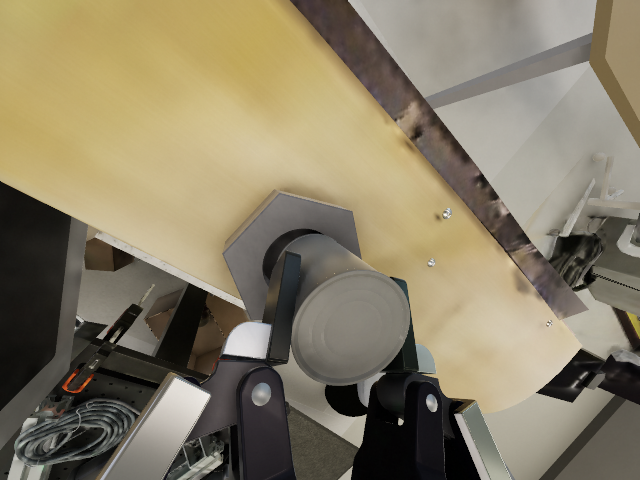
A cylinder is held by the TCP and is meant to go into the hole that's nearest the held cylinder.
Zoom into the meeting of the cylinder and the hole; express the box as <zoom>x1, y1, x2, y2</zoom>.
<zoom>220, 170, 390, 340</zoom>
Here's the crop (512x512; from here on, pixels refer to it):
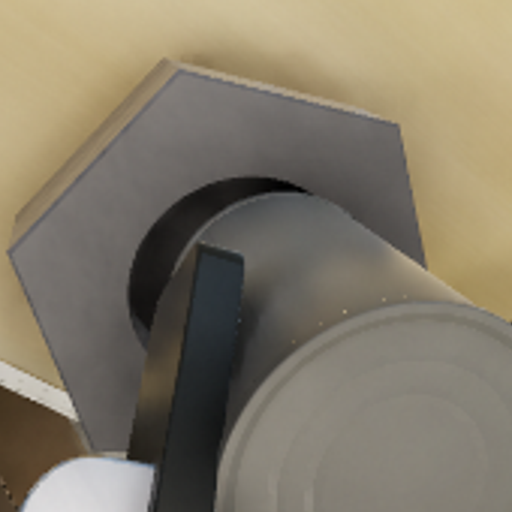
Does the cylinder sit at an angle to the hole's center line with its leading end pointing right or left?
right
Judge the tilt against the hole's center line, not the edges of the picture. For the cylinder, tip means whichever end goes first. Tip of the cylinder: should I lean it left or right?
Left.
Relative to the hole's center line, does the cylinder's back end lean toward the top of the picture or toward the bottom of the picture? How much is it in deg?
up, 4°
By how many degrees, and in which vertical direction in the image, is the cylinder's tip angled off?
4° down
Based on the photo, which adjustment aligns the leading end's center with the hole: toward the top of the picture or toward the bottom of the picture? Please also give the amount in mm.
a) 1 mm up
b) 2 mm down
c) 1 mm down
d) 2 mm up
d
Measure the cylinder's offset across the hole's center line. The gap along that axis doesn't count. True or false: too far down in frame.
True
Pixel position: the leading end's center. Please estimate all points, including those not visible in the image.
(279, 300)
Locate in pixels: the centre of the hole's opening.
(246, 288)
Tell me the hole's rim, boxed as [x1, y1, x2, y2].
[128, 176, 353, 391]
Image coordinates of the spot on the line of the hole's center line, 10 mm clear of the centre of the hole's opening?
(258, 309)
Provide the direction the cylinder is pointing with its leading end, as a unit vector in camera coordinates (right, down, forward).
[-0.25, -0.21, 0.94]
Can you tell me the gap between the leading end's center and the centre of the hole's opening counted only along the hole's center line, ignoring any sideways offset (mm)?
4 mm
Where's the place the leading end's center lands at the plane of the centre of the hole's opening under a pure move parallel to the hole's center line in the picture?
(274, 293)
